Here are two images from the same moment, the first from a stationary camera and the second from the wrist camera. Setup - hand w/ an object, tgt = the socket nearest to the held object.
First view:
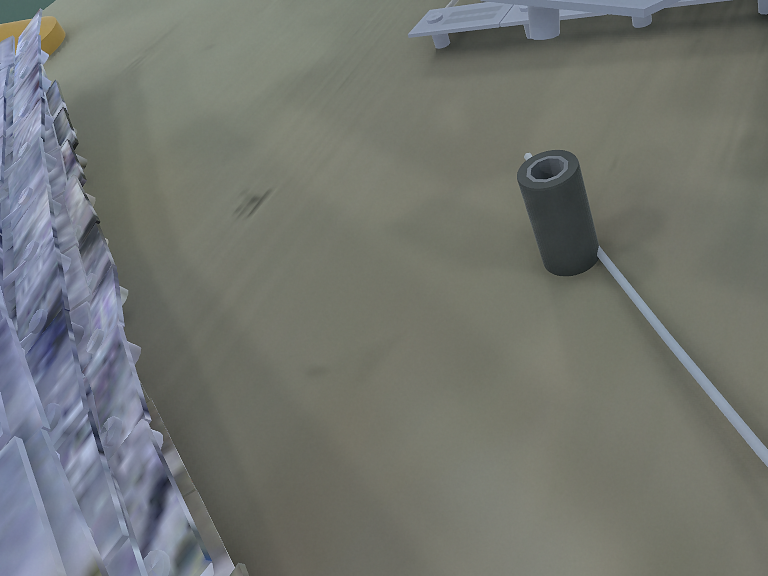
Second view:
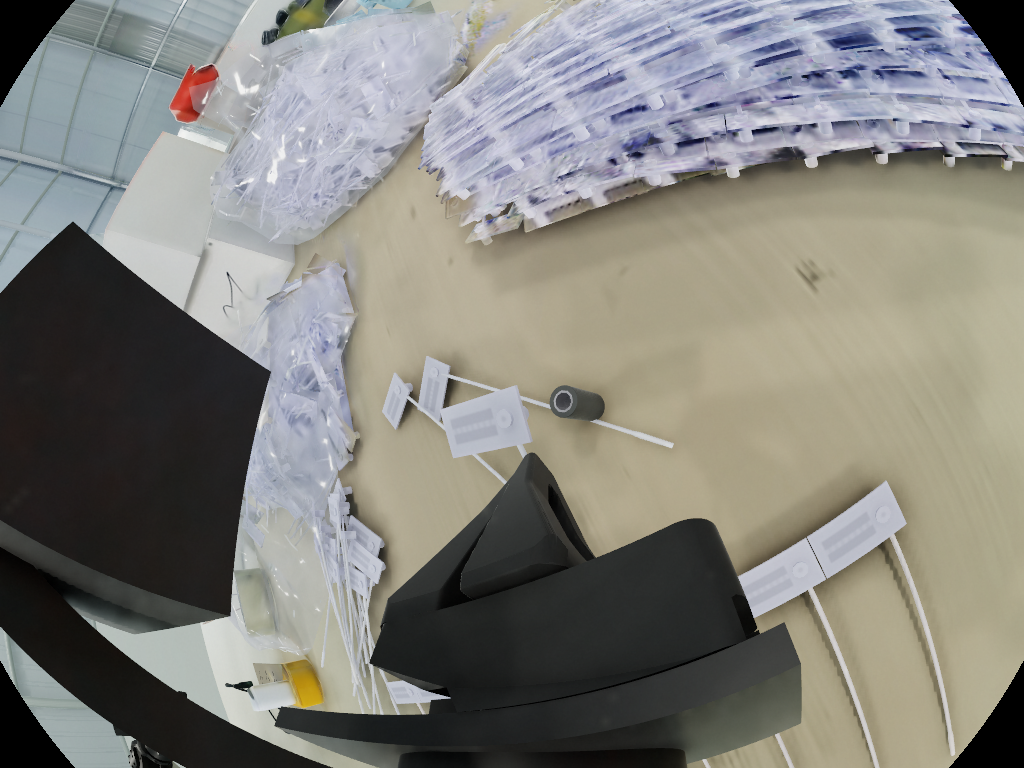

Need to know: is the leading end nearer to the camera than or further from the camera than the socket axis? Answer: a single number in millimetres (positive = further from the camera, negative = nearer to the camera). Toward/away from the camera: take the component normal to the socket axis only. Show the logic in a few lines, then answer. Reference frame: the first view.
The first view: leading end at (544, 35), socket at (547, 168)
The second view: leading end at (522, 413), socket at (563, 401)
Let g be the gap along the axis, d the offset away from the first view's camera, and s the offset to the right in the first view
s ≈ 6.6 mm
In the first view it looks 26.5 mm out along the axis: 0.82 g + 0.58 d - 0.01 s = 26.5
In the second view it looks 14.0 mm out along the axis: 0.52 g - 0.81 d + 0.28 s = 14.0
Solving: g = 29.6 mm, d = 4.0 mm
Answer: 4.0

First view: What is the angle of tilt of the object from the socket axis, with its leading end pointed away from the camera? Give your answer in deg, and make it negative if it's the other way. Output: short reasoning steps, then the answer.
If it were straight, the object would be seen about 64° from end-on
It's seen about 74° from end-on
Its rear end leans 74 - 64 = 10° further from the camera, so its leading end points nearer to the camera
Answer: -10

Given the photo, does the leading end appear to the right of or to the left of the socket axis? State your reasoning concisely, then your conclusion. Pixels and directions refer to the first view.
Leading end at (544, 35), socket at (547, 168)
Gap along the axis ≈ 29.8 mm
Pushed straight in, it lands at (573, 151)
Its miss has a component of 29.7 px to the right
Scale that way ≈ 4.48 px/mm
Offset = 29.7 / 4.48 = 6.6 mm
Answer: Right
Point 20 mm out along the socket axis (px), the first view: (526, 94)
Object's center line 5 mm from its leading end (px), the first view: (543, 10)
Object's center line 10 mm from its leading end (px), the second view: (506, 418)
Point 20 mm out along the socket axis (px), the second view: (537, 396)
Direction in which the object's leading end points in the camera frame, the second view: [0.56, -0.10, 0.82]
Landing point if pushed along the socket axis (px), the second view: (562, 418)

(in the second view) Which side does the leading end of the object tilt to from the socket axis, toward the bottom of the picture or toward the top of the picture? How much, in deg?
Up, 13 deg

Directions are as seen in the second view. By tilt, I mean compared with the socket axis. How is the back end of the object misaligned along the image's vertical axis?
Tilted down

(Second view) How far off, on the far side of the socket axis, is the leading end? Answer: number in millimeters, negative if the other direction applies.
-1.3
